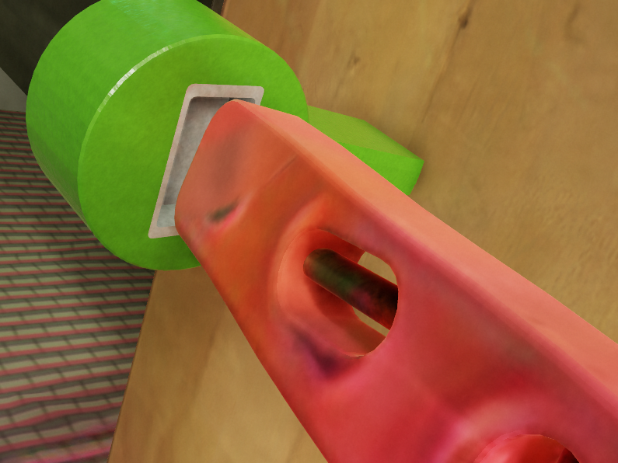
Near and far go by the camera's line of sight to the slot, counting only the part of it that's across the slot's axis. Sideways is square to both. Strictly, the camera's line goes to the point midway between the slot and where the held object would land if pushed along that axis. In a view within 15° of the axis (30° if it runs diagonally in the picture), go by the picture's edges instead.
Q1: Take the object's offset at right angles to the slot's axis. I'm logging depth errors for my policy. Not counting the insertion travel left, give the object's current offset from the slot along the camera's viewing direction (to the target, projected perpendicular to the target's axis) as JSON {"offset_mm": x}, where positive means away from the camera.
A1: {"offset_mm": -10}
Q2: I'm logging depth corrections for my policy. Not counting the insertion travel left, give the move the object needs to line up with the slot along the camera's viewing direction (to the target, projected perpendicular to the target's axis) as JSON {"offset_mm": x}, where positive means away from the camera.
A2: {"offset_mm": 10}
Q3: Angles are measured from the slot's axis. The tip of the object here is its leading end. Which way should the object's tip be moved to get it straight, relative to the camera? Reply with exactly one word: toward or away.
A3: toward
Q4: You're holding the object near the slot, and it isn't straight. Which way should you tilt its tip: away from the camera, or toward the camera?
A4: toward
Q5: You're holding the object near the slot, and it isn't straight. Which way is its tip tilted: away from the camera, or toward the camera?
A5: away
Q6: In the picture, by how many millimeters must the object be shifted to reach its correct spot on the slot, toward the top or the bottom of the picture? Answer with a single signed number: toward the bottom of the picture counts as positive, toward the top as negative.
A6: +4 mm
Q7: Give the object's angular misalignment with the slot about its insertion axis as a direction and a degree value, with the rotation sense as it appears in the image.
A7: clockwise 10 deg
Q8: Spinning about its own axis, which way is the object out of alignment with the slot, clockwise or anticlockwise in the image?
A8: It's out clockwise.
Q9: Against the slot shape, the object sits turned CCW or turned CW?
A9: CW
